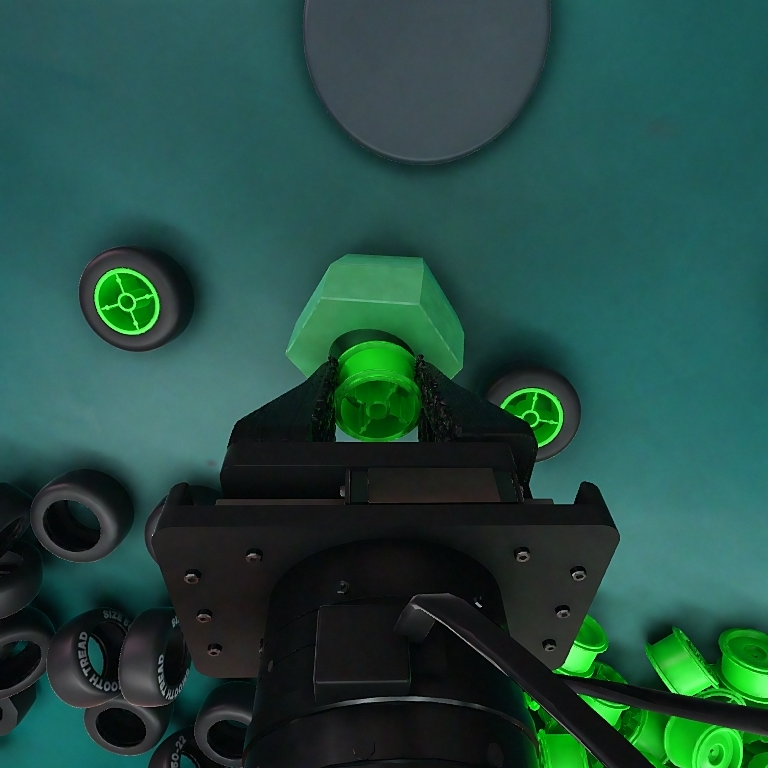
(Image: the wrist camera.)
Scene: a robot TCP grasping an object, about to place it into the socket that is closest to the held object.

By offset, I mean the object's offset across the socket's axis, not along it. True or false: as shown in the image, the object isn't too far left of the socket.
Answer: True
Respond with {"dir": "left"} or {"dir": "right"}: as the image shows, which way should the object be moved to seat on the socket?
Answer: {"dir": "left"}
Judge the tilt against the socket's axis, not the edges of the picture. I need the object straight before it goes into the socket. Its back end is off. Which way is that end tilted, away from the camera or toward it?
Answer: Toward the camera.
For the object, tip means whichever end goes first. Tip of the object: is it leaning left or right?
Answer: Left.
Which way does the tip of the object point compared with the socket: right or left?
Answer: Left
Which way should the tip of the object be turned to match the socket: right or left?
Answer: Right
